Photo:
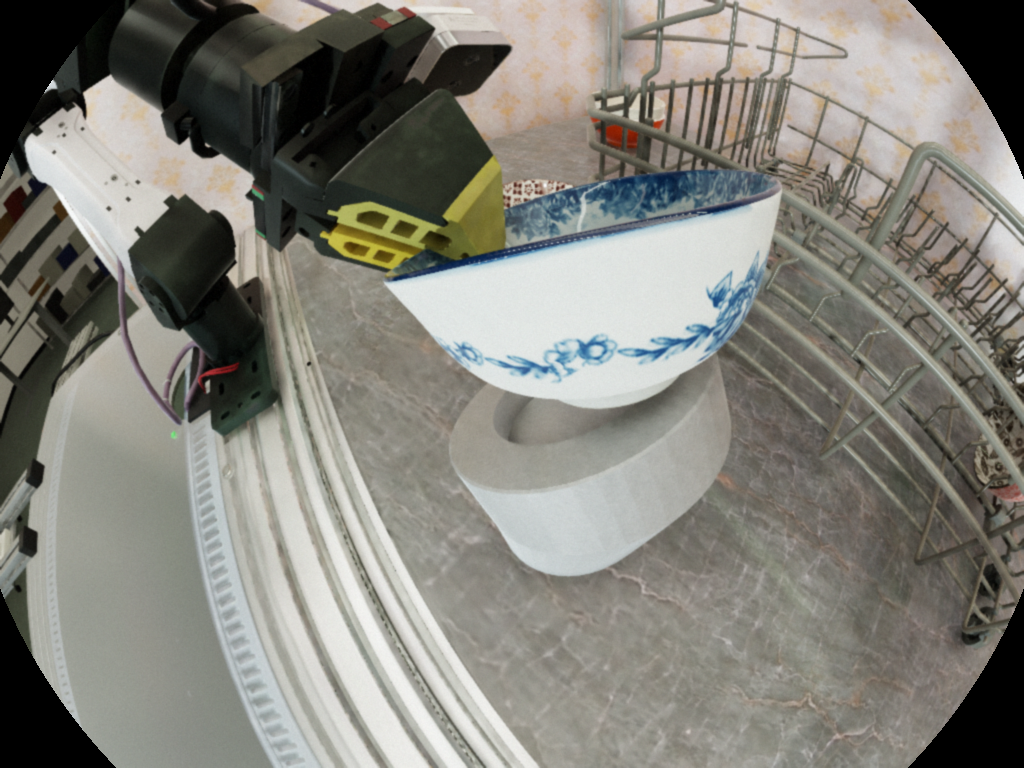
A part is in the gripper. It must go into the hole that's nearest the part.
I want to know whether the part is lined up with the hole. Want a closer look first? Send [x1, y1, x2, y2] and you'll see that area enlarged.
[420, 130, 990, 700]
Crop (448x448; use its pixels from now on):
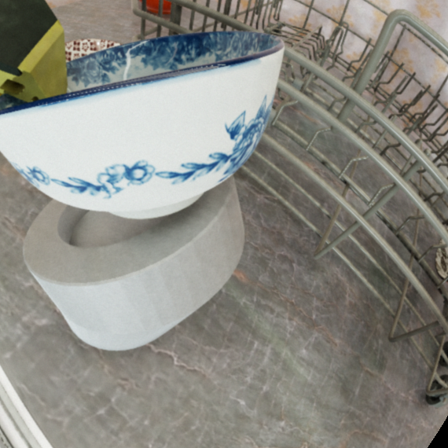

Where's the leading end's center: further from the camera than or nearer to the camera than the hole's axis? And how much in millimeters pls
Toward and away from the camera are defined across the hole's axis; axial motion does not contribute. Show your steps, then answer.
Leading end at (153, 185), hole at (120, 198)
Gap along the axis ≈ 6.4 mm
Pushed straight in, it lands at (157, 197)
Its miss has a component of 13.6 px nearer to the camera
Scale that way ≈ 1.02 px/mm
Offset = 13.6 / 1.02 = 13.3 mm
Answer: nearer, 13.3 mm

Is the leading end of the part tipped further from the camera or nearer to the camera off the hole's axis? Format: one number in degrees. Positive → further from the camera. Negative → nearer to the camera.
4

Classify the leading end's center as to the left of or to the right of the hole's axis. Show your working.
Leading end at (153, 185), hole at (120, 198)
Gap along the axis ≈ 6.4 mm
Pushed straight in, it lands at (157, 197)
Its miss has a component of 35.2 px to the right
Scale that way ≈ 2.14 px/mm
Offset = 35.2 / 2.14 = 16.4 mm
Answer: right

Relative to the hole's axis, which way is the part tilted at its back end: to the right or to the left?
right

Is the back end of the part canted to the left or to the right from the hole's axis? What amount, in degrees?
right, 8°
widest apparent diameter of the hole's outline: 142 px
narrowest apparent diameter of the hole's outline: 67 px
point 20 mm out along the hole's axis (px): (103, 163)
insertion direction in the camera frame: [0.45, 0.80, 0.39]
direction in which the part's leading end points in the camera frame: [0.31, 0.82, 0.48]
